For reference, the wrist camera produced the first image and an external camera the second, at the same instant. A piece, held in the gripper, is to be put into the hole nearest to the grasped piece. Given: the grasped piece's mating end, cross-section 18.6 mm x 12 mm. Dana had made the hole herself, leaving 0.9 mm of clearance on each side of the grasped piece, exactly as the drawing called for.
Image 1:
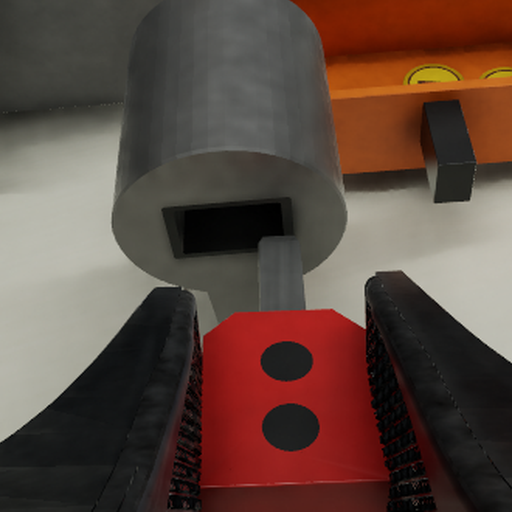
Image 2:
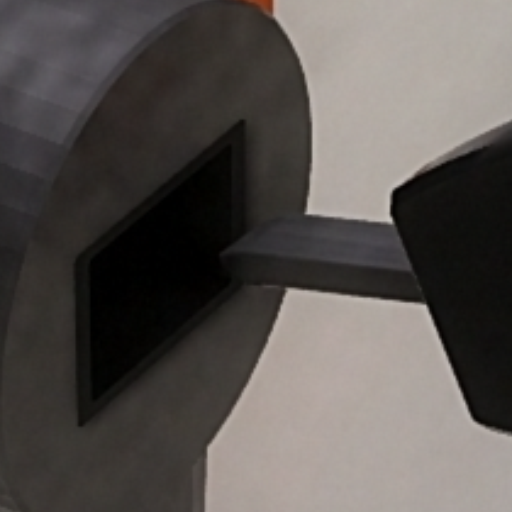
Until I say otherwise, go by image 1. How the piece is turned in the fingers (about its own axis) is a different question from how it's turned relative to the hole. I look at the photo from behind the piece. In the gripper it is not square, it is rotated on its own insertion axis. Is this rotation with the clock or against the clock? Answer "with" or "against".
with
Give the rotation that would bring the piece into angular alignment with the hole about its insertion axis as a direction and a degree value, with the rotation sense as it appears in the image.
anticlockwise 3 deg
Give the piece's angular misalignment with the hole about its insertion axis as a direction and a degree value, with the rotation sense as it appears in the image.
clockwise 3 deg
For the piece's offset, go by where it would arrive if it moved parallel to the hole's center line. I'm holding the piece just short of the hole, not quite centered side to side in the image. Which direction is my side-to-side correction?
Leftward.
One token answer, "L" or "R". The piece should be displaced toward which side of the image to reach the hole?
L
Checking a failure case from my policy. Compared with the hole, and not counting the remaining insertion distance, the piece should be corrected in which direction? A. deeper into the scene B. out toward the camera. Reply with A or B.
B
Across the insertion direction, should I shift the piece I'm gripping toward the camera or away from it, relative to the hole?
I should shift it toward the camera.
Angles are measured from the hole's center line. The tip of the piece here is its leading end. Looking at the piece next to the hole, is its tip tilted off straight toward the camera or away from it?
Its tip is tilted off away from the camera.
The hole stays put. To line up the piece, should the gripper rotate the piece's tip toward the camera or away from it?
Rotate the tip 15° toward the camera.
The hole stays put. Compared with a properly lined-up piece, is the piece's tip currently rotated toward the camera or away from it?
The tip is rotated 15° away from the camera.
